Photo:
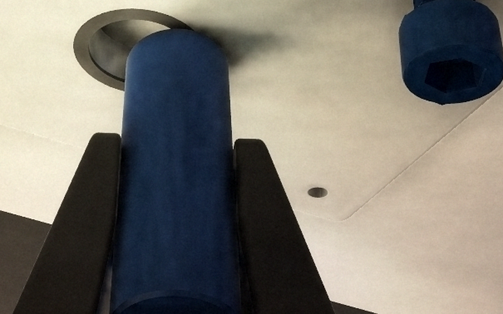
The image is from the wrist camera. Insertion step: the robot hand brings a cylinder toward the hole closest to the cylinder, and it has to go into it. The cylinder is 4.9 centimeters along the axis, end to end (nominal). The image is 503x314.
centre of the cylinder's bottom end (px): (177, 65)
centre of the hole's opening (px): (139, 53)
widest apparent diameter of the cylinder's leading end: 102 px
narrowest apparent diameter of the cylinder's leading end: 75 px
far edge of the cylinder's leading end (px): (172, 102)
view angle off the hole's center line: 51°
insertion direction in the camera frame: [0.12, -0.77, 0.63]
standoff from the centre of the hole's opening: 2.6 mm
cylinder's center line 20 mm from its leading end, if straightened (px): (165, 171)
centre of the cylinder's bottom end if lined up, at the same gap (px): (138, 66)
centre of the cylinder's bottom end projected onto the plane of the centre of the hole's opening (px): (178, 53)
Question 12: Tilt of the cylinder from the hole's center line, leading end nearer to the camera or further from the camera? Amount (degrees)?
10° further
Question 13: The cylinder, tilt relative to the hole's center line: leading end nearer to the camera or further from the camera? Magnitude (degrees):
10° further
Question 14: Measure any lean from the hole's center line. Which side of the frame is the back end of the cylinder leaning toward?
Right
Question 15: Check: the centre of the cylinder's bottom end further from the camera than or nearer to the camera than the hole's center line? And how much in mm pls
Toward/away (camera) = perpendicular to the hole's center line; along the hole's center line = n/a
1.4 mm nearer
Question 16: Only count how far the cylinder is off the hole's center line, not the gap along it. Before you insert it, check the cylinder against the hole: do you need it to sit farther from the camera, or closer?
Farther
